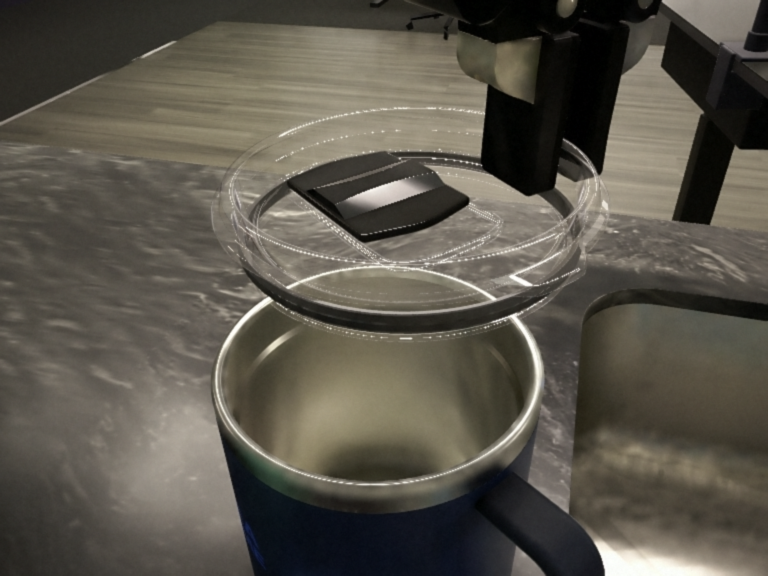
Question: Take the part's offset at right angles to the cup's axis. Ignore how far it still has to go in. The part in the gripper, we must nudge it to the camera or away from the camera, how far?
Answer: To the camera, 4.0 mm.
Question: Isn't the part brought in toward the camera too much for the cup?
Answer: No
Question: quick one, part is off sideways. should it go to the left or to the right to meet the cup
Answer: to the left
